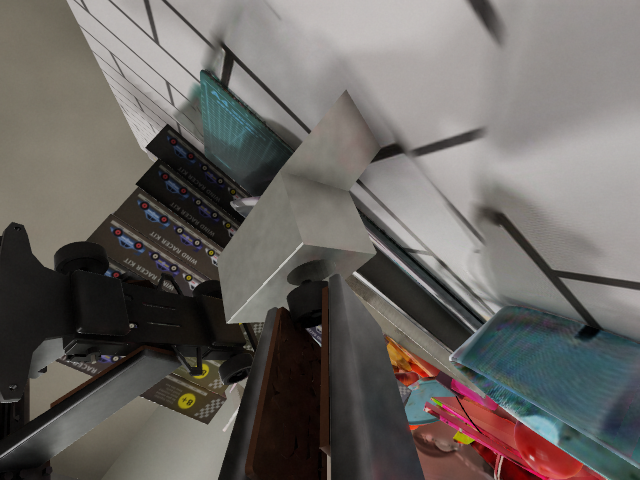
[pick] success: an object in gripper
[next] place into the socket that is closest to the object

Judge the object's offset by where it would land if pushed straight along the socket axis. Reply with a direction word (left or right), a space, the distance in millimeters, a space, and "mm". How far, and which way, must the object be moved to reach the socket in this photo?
right 3 mm
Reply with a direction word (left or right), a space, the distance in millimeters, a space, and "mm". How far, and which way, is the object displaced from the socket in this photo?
left 3 mm
